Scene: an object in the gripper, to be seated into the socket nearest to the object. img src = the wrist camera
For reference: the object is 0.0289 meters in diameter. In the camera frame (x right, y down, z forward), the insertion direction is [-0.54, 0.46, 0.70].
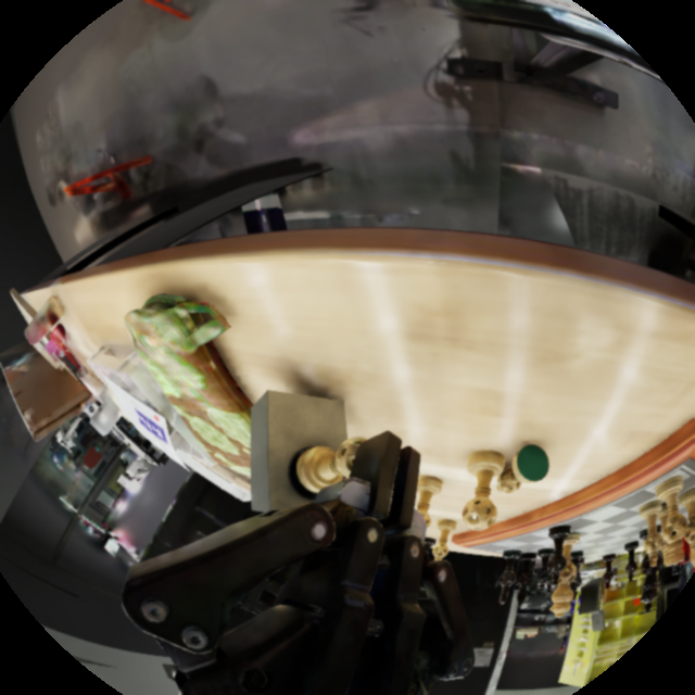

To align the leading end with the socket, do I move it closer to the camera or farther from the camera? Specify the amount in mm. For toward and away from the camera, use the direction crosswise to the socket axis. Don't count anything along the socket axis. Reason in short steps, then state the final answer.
Leading end at (317, 470), socket at (314, 474)
Gap along the axis ≈ 2.5 mm
Pushed straight in, it lands at (316, 470)
Its miss has a component of 2.4 px farther from the camera
Scale that way ≈ 1.43 px/mm
Offset = 2.4 / 1.43 = 1.7 mm
Answer: 1.7 mm closer
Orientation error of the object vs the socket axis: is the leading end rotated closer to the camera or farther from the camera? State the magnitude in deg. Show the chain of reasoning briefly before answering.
If it were straight, the object would be seen about 28° from end-on
It's seen about 29° from end-on
Its rear end leans 29 - 28 = 1° farther from the camera, so its leading end points closer to the camera
Answer: 1° closer
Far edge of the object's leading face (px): (337, 465)
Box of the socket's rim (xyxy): [289, 448, 337, 499]
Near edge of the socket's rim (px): (290, 479)
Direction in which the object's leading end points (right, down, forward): [-0.56, 0.47, 0.68]
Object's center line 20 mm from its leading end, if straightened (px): (334, 466)
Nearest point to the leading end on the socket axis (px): (316, 473)
